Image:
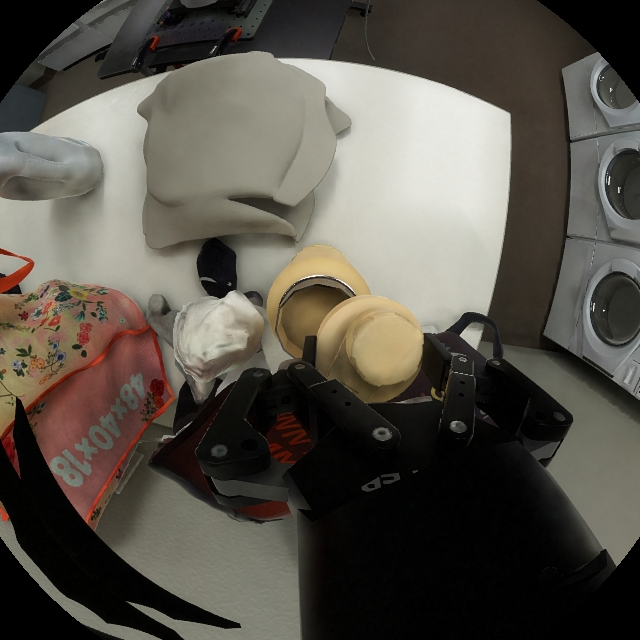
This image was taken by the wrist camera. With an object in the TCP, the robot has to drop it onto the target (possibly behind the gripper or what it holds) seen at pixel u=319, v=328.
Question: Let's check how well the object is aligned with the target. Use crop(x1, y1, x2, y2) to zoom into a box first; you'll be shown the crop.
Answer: crop(180, 210, 460, 490)
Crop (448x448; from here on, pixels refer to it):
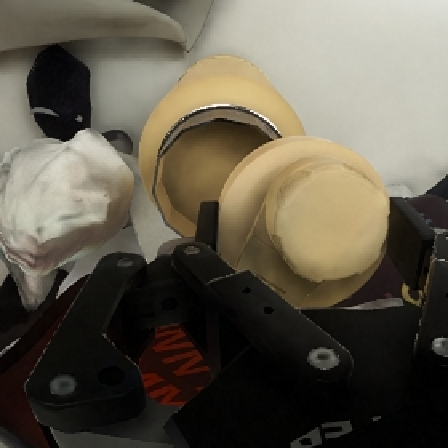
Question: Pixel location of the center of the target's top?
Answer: [223, 188]
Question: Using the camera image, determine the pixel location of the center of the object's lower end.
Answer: [298, 217]
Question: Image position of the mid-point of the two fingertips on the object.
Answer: [301, 214]
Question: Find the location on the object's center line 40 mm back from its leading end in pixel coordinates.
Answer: [320, 249]
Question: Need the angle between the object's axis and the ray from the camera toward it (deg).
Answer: 19 deg
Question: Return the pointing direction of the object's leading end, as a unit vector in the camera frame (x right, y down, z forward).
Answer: [-0.02, -0.18, 0.98]
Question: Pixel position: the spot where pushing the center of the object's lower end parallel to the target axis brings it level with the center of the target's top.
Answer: [294, 207]
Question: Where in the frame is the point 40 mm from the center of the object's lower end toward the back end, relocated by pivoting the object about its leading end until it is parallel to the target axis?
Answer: [316, 266]
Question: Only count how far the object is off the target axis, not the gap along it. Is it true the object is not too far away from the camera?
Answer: No
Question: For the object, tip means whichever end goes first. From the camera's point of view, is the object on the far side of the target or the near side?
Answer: The far side
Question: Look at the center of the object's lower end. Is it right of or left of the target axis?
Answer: Right
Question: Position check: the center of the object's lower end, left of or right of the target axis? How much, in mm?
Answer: Right, 29.2 mm
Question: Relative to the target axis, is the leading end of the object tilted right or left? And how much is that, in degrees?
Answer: Left, 3 deg
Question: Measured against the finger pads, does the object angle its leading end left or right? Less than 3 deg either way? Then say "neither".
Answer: neither
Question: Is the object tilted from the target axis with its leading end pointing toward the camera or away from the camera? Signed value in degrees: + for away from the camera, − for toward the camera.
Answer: +8
